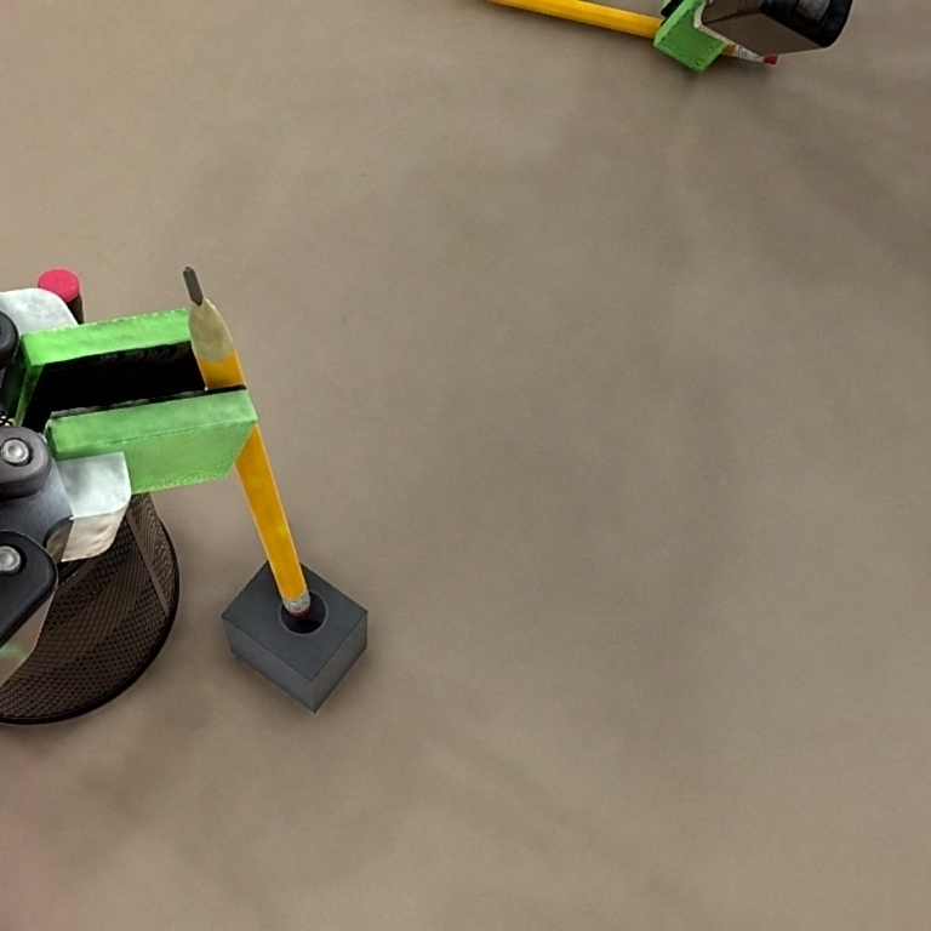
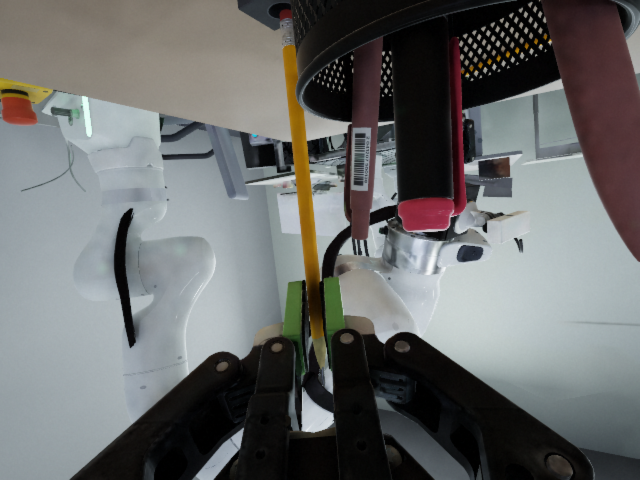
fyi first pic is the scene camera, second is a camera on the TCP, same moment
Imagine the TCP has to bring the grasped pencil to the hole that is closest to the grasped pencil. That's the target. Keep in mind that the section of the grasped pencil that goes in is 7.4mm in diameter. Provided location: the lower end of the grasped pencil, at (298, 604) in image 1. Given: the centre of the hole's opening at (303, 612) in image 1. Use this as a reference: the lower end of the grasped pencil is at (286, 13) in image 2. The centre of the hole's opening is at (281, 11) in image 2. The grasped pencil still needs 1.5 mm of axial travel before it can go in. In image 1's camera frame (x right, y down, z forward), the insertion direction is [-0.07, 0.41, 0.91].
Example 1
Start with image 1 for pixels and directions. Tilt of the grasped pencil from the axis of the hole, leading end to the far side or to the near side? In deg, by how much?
Far side, 1.3°
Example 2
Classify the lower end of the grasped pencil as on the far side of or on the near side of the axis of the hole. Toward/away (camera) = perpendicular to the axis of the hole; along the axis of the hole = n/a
Far side
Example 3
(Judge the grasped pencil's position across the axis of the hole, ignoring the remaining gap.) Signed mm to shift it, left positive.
-1.1 mm
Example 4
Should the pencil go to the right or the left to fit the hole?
It should go to the right.
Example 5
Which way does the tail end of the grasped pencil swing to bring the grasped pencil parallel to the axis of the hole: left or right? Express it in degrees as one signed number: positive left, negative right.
-3.4
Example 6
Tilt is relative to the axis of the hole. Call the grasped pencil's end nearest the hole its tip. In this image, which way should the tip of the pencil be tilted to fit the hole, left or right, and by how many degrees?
Left, 3.4 degrees
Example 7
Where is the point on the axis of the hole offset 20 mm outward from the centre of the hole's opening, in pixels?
(300, 588)
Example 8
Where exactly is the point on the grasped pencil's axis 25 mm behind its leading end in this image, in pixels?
(289, 577)
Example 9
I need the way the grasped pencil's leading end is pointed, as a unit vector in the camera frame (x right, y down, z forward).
[-0.02, 0.39, 0.92]
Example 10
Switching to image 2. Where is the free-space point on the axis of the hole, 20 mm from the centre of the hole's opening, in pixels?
(286, 55)
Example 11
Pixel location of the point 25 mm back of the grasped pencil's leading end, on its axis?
(291, 66)
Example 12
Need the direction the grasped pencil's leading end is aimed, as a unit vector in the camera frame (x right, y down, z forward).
[-0.10, -0.99, -0.06]
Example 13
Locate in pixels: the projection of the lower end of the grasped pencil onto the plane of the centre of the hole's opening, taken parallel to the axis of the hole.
(286, 9)
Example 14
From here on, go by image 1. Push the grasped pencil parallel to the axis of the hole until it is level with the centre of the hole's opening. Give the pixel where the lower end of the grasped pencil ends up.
(298, 606)
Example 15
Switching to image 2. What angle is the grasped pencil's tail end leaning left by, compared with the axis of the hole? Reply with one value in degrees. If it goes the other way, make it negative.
0.6
